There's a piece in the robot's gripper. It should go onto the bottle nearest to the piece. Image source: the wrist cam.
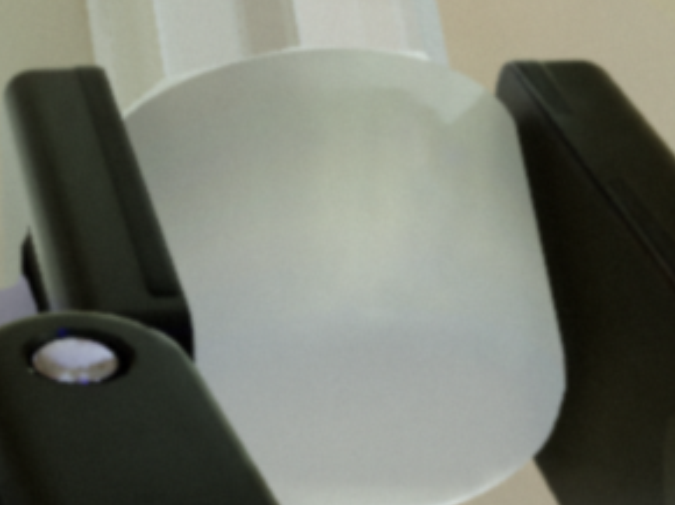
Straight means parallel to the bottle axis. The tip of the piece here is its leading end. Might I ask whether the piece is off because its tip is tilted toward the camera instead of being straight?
No
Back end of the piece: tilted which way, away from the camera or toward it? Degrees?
Toward the camera, 16°
